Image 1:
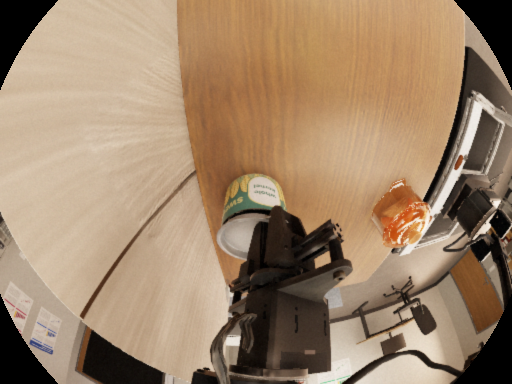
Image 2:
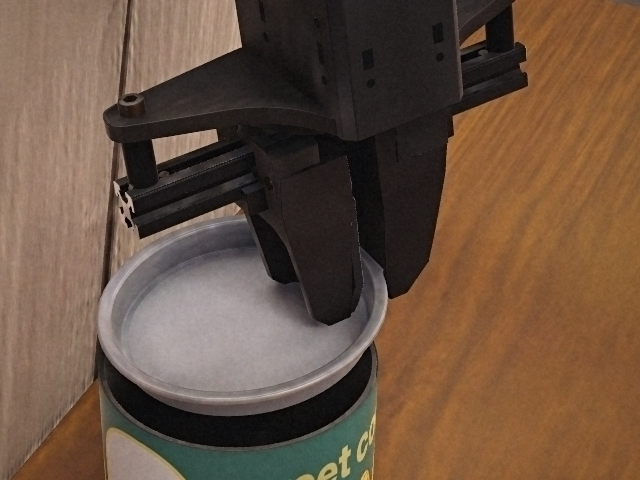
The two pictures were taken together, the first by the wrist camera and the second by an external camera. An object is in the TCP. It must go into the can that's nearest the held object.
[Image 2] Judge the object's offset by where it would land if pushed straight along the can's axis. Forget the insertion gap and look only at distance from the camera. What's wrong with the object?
Too far from the camera.
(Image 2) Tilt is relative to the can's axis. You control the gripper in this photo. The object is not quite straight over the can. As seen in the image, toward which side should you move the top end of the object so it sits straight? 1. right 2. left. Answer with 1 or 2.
1
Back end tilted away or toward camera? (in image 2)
toward
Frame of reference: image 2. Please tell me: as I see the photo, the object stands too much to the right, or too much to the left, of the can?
Too much to the right
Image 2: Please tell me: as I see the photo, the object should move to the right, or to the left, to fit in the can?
To the left
